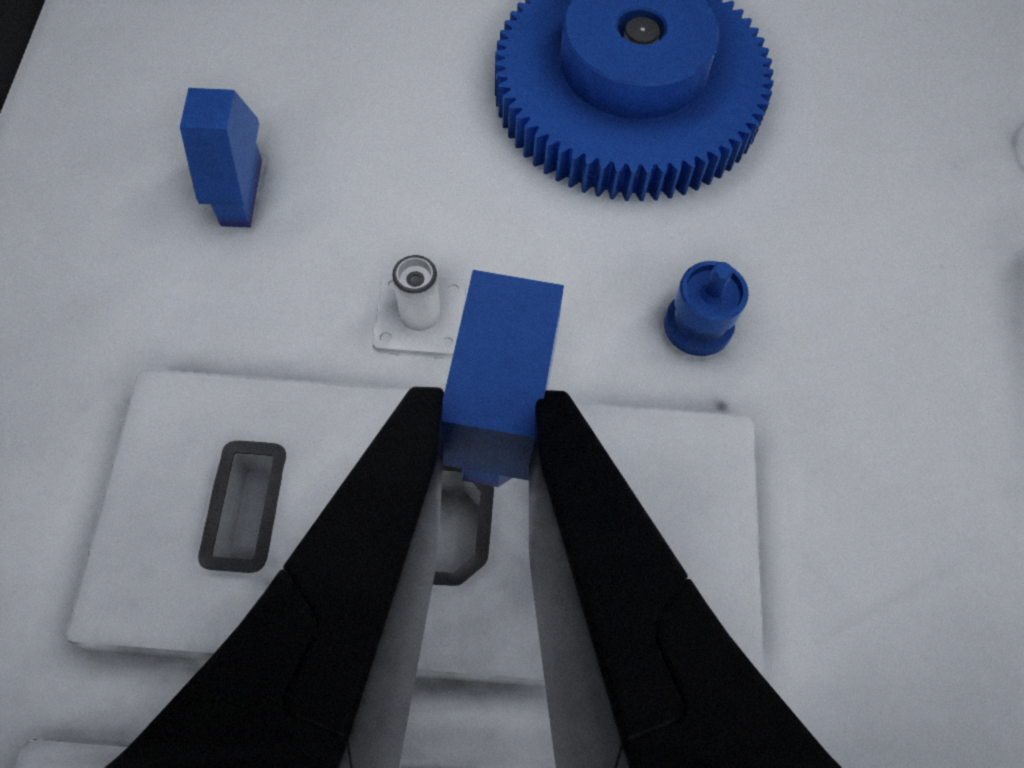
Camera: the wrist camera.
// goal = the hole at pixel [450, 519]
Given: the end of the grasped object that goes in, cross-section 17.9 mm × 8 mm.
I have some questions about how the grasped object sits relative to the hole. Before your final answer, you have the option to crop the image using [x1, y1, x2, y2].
[350, 290, 680, 620]
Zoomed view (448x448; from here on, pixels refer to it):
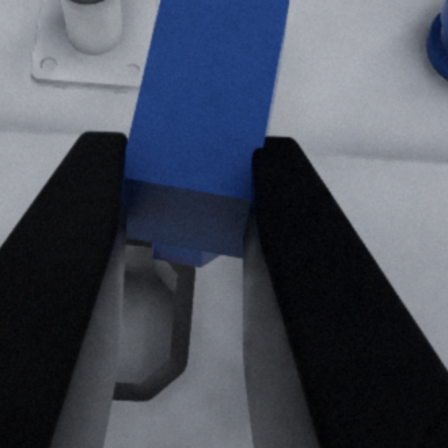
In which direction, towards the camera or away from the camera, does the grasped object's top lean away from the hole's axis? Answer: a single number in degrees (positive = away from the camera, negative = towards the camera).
-1
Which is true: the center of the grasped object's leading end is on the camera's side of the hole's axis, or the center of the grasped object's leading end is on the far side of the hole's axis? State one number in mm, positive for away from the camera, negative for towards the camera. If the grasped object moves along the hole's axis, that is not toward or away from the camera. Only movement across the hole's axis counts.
5.2
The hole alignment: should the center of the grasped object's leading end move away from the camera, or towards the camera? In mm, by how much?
Towards, 5.2 mm
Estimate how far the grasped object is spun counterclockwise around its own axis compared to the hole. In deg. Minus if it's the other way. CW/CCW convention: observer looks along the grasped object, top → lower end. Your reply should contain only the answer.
-8
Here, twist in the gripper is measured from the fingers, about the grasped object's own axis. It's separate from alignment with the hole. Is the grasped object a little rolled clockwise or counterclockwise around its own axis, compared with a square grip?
Clockwise
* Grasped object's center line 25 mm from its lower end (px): (208, 93)
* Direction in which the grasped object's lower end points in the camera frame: [-0.03, 0.40, 0.92]
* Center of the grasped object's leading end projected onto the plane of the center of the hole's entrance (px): (201, 270)
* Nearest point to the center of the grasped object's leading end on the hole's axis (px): (126, 237)
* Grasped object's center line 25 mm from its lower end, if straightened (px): (208, 88)
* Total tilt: 1°
